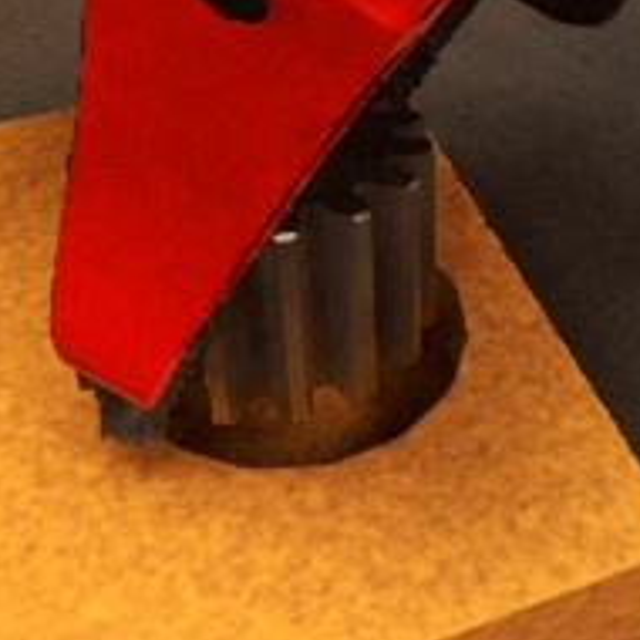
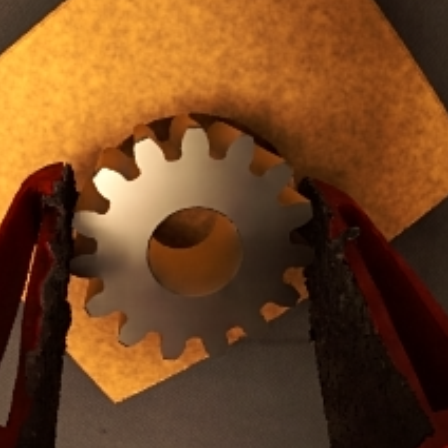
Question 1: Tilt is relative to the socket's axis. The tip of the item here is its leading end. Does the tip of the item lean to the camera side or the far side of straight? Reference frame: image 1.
It leans to the camera side, by 10°.
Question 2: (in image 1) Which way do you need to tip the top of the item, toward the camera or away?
toward
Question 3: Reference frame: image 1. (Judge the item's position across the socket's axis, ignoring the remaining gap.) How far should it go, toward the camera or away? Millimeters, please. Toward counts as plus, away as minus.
-1.7 mm
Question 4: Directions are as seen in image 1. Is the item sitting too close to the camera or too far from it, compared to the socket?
Too close
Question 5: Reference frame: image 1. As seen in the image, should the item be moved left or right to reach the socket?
Right
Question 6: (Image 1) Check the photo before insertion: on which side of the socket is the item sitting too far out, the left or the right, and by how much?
The left, 2.8 mm
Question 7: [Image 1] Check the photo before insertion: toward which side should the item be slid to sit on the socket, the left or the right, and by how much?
The right, 2.8 mm
